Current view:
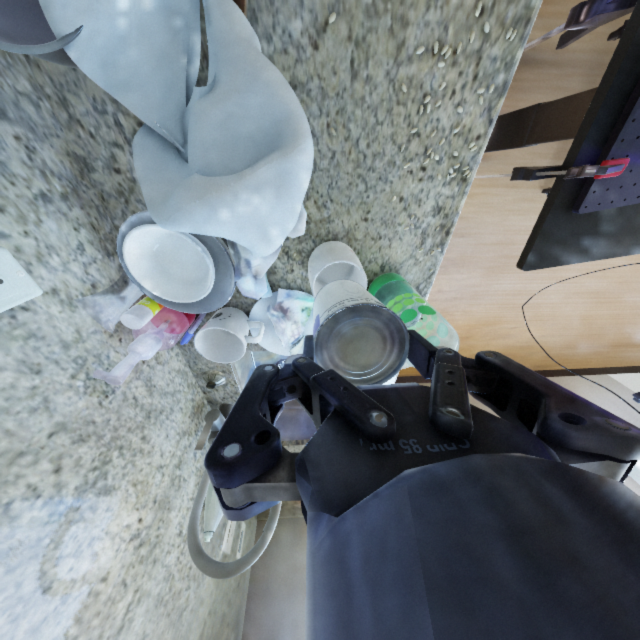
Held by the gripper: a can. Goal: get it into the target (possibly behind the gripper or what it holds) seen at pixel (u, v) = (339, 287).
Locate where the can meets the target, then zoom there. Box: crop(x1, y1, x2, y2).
crop(220, 230, 450, 460)
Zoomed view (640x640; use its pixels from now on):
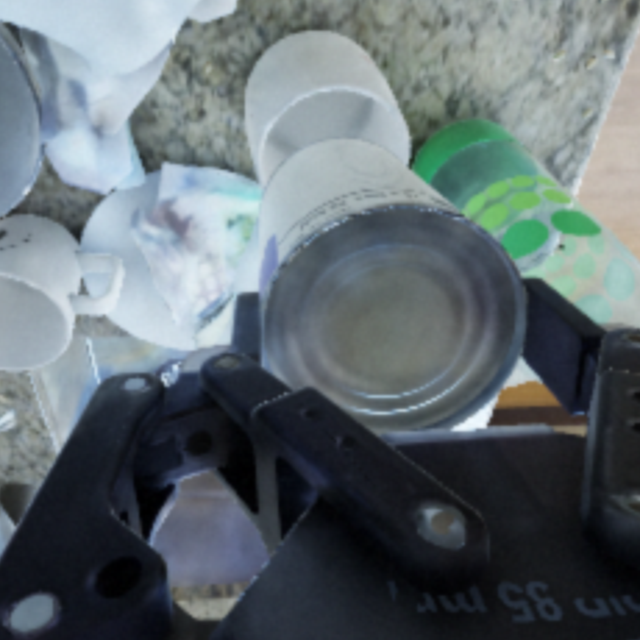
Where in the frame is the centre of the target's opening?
[333, 160]
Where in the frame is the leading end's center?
[339, 217]
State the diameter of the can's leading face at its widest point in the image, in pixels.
163
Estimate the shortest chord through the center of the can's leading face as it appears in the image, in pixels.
153
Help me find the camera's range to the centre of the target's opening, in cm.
32.0 cm
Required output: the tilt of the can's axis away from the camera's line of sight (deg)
18.5
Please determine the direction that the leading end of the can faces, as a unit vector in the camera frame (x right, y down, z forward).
[-0.03, -0.35, 0.94]
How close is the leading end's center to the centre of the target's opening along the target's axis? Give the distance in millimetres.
Unclear at this size: roughly 49 to 82 mm. A closer look would settle it.
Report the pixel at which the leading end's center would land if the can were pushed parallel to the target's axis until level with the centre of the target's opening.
[320, 154]
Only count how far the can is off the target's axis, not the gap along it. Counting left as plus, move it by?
-6 mm
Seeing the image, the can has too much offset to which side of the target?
The left
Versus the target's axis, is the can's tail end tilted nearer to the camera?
Yes
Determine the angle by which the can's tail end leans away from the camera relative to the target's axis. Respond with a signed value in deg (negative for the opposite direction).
-15.3
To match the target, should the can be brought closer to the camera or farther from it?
Farther
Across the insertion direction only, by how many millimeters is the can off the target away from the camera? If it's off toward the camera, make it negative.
-6 mm
